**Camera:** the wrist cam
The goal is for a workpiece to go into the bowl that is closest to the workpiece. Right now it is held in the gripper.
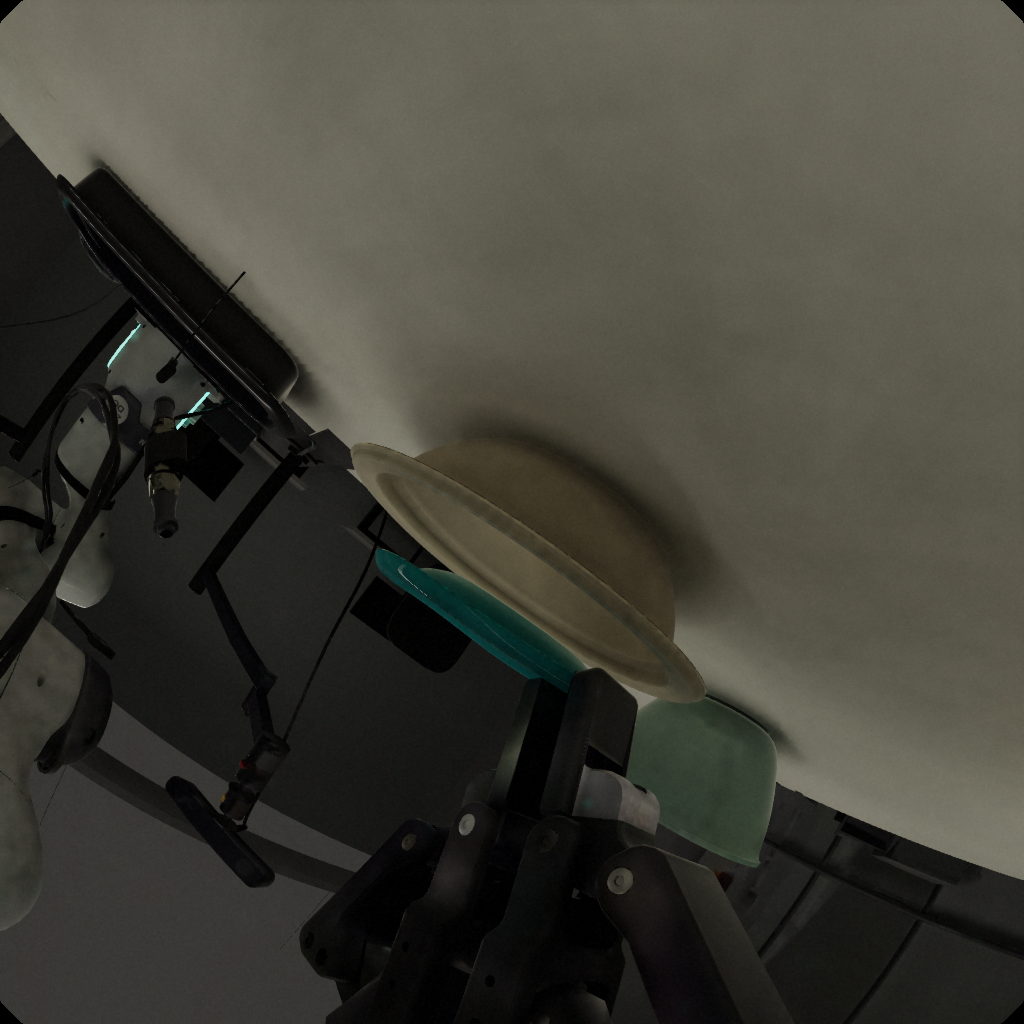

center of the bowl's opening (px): (510, 590)
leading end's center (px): (517, 621)
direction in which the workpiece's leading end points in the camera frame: [0.58, -0.77, 0.27]
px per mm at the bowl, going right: 2.6
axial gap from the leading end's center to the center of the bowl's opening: 10.3 mm
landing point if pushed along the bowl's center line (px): (534, 597)
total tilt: 0°
